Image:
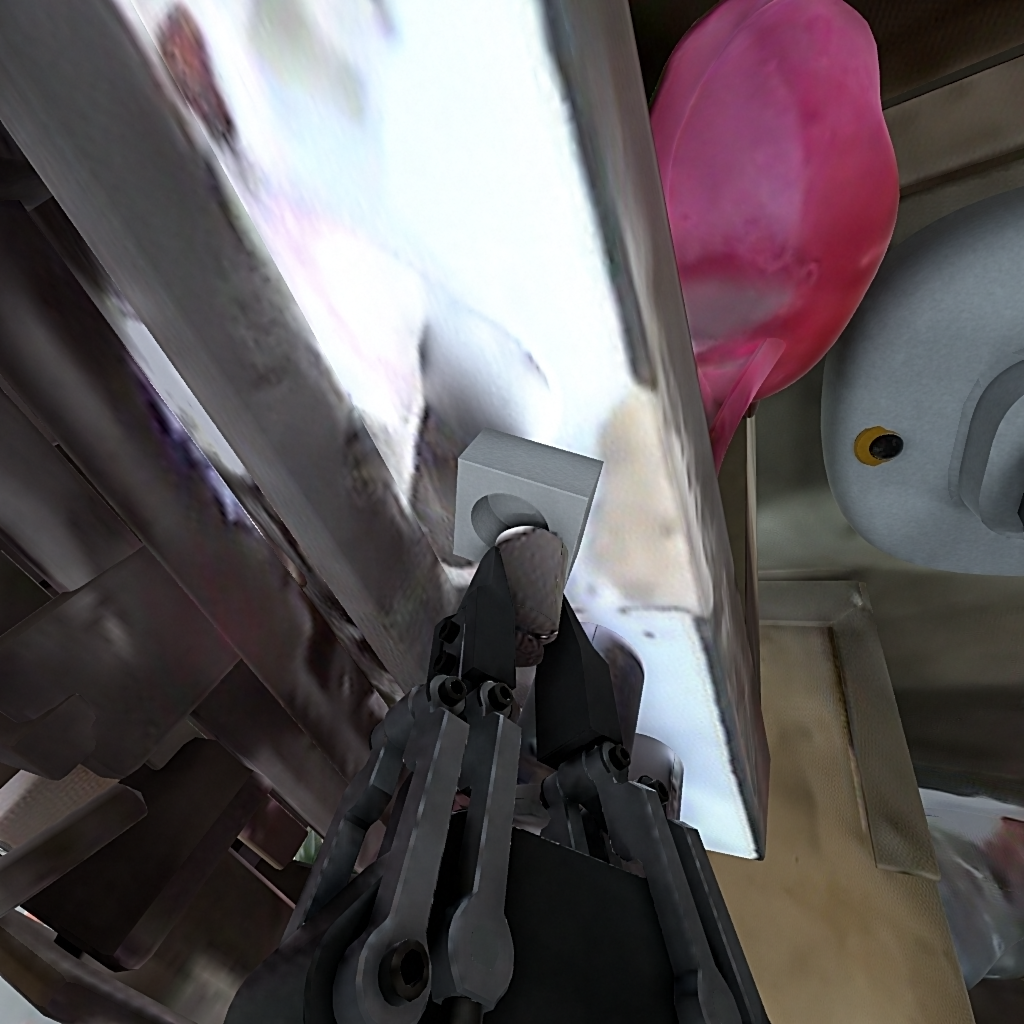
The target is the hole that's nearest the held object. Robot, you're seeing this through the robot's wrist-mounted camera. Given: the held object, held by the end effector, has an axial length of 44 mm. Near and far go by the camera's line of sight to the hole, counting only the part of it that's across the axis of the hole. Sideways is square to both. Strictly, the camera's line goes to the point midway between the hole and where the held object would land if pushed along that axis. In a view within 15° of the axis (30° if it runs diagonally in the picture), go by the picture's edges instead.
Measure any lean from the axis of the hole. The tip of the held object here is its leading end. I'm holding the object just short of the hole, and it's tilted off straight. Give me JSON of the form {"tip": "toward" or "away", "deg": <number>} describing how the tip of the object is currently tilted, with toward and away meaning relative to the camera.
{"tip": "toward", "deg": 7}
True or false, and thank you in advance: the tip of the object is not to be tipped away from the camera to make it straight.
False
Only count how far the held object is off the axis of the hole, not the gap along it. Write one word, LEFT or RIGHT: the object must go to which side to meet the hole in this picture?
LEFT
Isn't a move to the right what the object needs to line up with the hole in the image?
No
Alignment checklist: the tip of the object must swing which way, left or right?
right
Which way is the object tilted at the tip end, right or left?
Left
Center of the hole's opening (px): [509, 527]
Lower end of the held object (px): [532, 545]
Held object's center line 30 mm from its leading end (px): [517, 617]
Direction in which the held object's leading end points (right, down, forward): [0.19, -0.72, 0.66]
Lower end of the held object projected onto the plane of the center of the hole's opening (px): [536, 537]
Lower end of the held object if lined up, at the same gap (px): [504, 534]
